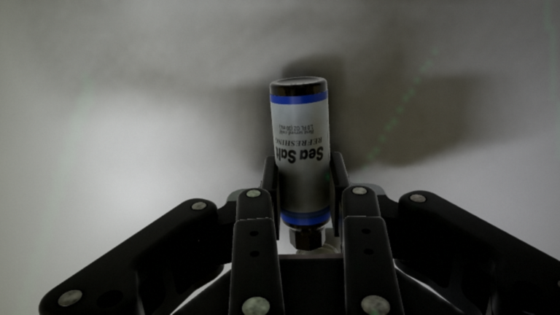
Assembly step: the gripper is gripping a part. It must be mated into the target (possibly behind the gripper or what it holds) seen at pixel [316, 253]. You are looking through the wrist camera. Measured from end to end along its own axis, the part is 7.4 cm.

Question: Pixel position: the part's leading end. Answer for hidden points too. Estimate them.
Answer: (307, 241)
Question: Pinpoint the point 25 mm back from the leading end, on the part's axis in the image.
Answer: (304, 192)
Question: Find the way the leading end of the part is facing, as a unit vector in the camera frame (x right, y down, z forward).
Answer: [0.08, 0.94, 0.33]
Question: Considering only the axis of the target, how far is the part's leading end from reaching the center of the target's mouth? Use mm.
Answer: 8.2 mm
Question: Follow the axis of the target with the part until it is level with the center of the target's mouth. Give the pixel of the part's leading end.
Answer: (308, 256)
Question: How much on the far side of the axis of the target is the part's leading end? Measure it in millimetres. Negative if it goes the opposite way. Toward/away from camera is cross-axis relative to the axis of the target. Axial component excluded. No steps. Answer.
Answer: -1.9
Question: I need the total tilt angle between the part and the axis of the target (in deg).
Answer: 0
